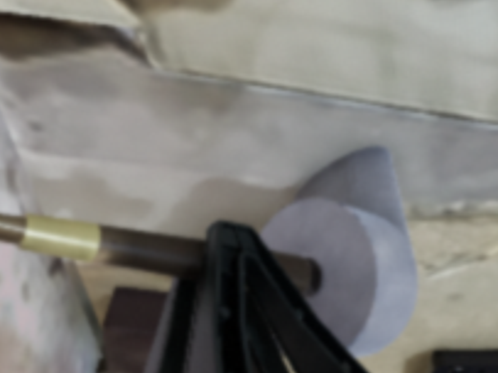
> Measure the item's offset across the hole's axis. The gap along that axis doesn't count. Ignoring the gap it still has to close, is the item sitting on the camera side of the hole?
Yes
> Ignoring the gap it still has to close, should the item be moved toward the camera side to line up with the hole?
No
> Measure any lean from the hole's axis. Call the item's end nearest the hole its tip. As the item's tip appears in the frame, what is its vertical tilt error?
Tip tilted down
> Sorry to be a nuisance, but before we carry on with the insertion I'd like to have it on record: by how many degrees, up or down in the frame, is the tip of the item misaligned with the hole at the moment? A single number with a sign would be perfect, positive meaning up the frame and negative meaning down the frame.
-2.1°
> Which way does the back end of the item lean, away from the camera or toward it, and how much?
Away from the camera, 6.5 degrees.
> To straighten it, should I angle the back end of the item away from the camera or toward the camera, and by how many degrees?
Toward the camera, 6.5 degrees
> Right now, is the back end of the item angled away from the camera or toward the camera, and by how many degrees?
Away from the camera, 6.5 degrees
